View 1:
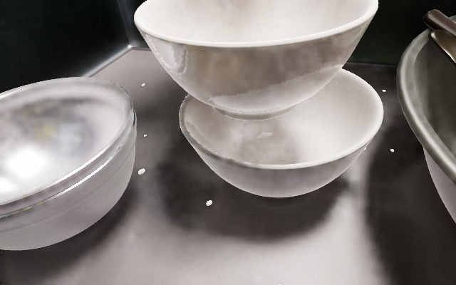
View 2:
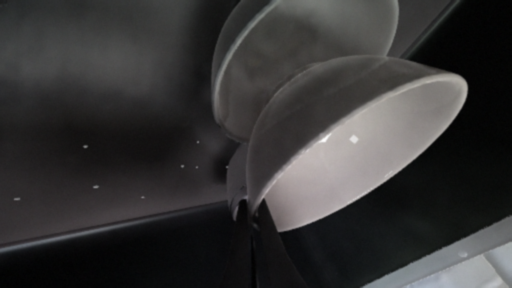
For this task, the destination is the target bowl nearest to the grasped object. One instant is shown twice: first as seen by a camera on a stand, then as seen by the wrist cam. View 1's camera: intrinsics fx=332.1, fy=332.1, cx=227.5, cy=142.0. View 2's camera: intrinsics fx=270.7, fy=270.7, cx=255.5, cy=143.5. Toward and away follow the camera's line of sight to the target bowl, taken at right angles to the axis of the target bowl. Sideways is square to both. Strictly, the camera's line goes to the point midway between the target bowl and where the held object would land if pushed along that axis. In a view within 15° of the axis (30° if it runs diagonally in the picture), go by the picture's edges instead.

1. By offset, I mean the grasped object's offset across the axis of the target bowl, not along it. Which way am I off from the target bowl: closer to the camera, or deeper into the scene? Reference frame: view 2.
Deeper into the scene.
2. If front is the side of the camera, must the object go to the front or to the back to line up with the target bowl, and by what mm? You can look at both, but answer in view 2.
To the front, 7 mm.
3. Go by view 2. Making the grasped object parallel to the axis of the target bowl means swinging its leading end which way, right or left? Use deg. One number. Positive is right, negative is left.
1
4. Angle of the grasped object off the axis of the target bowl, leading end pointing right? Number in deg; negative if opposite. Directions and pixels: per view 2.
-1
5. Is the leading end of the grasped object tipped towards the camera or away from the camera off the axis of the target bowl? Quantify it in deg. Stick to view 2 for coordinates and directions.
away, 1 deg
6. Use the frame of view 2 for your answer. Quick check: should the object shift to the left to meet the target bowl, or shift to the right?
It should shift to the right.
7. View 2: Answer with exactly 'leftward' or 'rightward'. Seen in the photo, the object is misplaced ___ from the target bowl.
leftward
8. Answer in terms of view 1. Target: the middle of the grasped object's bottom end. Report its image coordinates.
[254, 95]
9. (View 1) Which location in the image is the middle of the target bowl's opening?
[276, 100]
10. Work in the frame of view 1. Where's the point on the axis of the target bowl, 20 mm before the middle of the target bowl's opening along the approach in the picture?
[275, 69]
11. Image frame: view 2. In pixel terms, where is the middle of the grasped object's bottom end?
[301, 100]
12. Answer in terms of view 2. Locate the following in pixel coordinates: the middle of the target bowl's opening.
[308, 80]
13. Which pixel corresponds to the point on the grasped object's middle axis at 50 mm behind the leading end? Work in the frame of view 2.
[352, 166]
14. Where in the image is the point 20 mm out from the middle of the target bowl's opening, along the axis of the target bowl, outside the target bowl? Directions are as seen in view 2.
[328, 104]
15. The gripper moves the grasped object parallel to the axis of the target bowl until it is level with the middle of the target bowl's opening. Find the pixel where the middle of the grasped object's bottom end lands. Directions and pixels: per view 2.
[298, 97]
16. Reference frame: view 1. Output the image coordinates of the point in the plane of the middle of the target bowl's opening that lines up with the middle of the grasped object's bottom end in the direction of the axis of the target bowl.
[255, 99]
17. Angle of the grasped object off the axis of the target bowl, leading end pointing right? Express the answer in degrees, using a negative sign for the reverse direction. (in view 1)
-2
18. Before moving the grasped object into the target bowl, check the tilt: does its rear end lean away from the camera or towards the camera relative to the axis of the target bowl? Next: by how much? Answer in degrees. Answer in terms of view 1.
0 deg
